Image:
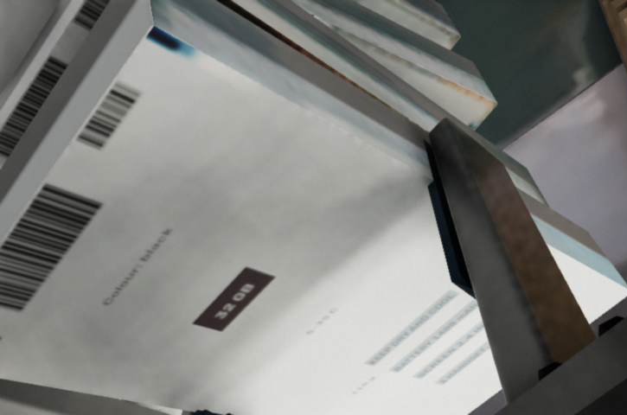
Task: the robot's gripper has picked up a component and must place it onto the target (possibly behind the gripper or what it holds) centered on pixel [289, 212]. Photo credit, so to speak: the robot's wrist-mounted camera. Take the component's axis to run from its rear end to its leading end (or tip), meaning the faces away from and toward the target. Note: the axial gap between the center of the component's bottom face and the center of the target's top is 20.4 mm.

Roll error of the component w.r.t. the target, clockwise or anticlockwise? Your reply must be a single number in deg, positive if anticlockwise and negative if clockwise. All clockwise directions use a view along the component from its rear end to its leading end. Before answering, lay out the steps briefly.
Across its leading end, its midline runs from (218, 344) to (429, 132)
Matched to the target, that would run from (218, 344) to (429, 132)
So it's rolled about 0°
So: 0
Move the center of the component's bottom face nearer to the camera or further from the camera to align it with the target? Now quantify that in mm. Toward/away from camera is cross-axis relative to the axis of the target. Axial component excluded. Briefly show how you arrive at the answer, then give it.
Leading end at (313, 249), target at (289, 212)
Gap along the axis ≈ 20.4 mm
Pushed straight on, it lands at (301, 196)
Its miss has a component of 12.4 px nearer to the camera
Scale that way ≈ 2.5 px/mm
Offset = 12.4 / 2.5 = 5.0 mm
So: 5.0 mm further
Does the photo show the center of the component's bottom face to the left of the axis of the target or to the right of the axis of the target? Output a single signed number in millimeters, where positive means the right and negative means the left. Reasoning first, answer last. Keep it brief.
Leading end at (313, 249), target at (289, 212)
Gap along the axis ≈ 20.4 mm
Pushed straight on, it lands at (301, 196)
Its miss has a component of 14.9 px to the right
Scale that way ≈ 3.49 px/mm
Offset = 14.9 / 3.49 = 4.3 mm
So: 4.3
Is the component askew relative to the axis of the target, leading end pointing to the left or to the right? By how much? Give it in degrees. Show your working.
Leading end at (313, 249)
20 mm back along its center line: (333, 308)
If it were straight, that would be at (327, 309)
The difference has a component of 6.7 px to the right
At about 4.12 px/mm, that's 6.7 / 4.12 = 1.6 mm
Its rear end leans asin(1.6 / 20) = 5° that way, so its leading end points to the left
So: 5° left
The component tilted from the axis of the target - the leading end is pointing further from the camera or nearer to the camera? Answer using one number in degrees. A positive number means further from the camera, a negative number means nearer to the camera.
-1
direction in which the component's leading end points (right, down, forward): [-0.27, -0.68, 0.68]
